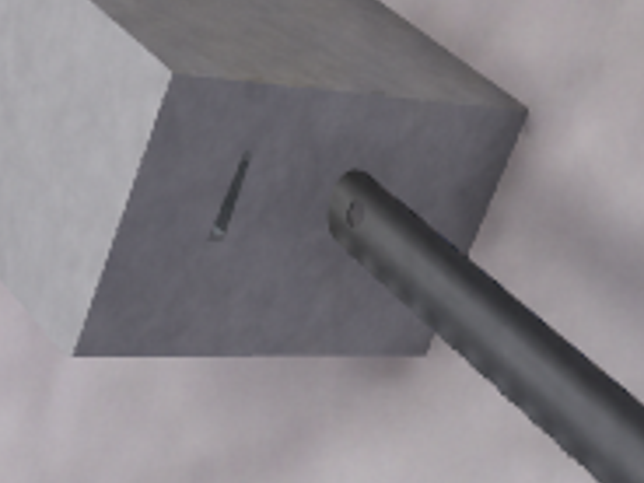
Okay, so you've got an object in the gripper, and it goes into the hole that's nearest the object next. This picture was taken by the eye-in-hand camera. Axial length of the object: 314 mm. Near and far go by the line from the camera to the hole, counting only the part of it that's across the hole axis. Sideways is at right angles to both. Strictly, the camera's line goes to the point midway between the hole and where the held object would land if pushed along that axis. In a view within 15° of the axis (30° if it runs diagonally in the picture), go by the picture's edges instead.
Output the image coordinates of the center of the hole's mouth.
[233, 197]
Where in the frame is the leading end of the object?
[333, 192]
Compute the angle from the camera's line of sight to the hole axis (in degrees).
45°
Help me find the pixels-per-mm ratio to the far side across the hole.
5.1
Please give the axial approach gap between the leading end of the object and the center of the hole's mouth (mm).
14 mm
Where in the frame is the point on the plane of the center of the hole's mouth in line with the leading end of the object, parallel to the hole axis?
[278, 144]
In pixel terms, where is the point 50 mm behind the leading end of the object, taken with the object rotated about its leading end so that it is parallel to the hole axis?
[571, 395]
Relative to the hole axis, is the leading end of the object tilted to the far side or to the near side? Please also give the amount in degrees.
Far side, 8°
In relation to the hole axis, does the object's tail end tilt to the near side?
Yes
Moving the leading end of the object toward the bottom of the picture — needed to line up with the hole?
Yes
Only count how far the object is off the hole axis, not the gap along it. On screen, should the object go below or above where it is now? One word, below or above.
below
